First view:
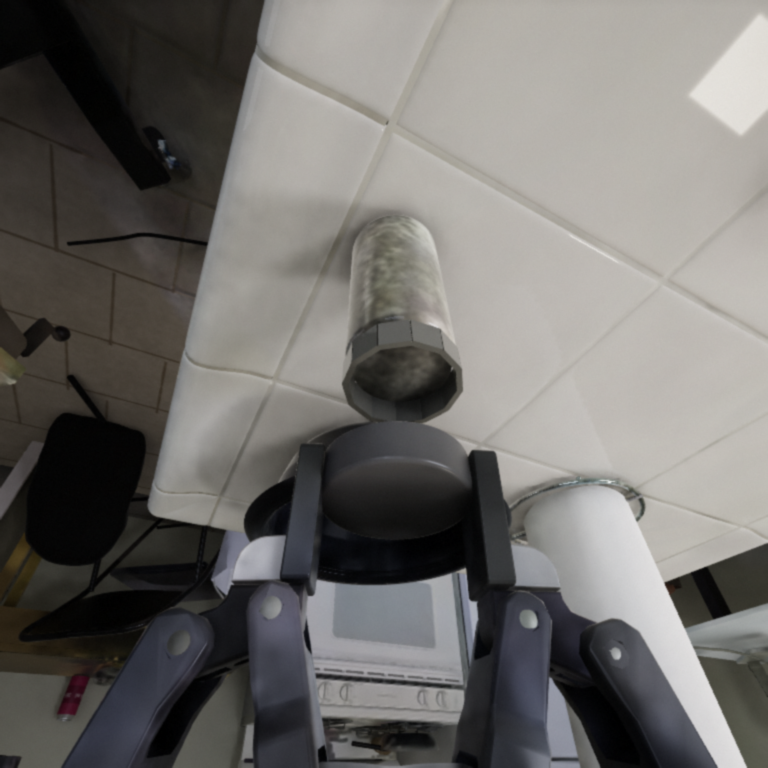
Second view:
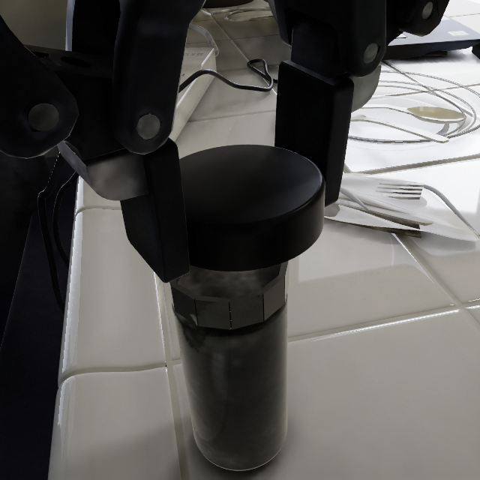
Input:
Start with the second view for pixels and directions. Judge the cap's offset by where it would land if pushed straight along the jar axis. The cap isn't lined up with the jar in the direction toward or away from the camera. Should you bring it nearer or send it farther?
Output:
Farther

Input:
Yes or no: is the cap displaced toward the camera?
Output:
Yes

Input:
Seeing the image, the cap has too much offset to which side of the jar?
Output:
The right

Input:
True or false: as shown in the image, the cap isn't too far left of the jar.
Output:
True
